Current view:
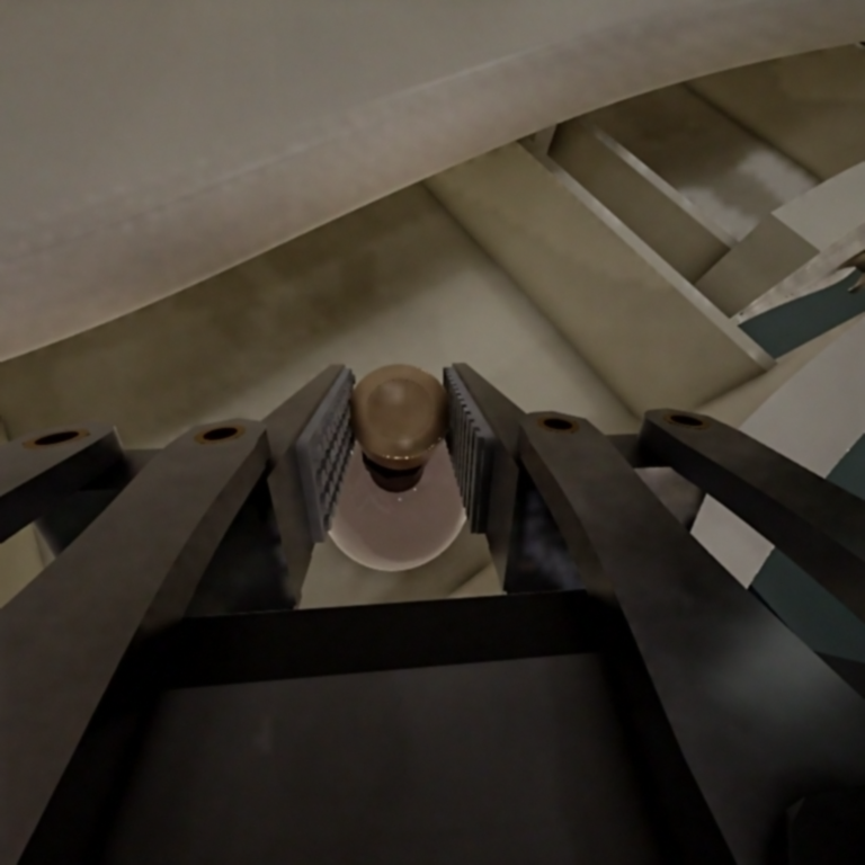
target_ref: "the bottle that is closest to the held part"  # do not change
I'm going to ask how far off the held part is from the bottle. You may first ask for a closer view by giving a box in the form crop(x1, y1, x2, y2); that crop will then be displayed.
crop(330, 360, 480, 510)
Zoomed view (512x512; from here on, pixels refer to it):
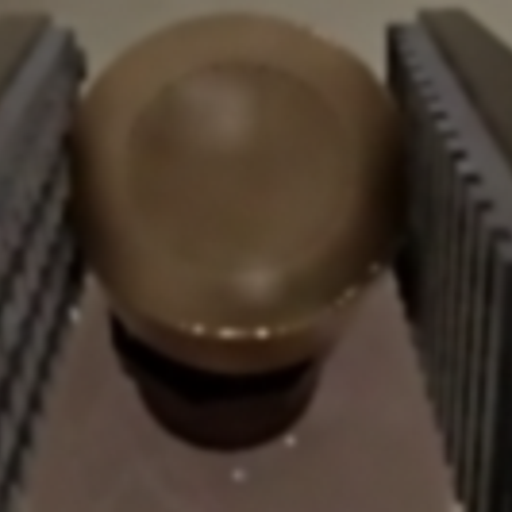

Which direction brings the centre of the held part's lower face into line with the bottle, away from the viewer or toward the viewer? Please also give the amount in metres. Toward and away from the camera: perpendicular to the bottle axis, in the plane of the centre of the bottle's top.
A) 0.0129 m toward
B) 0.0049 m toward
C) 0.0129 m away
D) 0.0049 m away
B

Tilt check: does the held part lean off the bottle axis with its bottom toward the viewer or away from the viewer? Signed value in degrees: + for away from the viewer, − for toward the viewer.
3

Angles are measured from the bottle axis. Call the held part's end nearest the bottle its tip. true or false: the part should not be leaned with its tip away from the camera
true

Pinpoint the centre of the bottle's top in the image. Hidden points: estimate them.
(225, 284)

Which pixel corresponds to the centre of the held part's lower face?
(243, 223)

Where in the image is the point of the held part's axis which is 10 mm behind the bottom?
(240, 184)

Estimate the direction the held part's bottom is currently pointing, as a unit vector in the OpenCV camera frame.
[-0.07, 0.31, 0.95]

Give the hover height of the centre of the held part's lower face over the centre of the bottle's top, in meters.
0.0034 m

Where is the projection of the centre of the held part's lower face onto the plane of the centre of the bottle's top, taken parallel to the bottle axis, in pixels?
(243, 236)
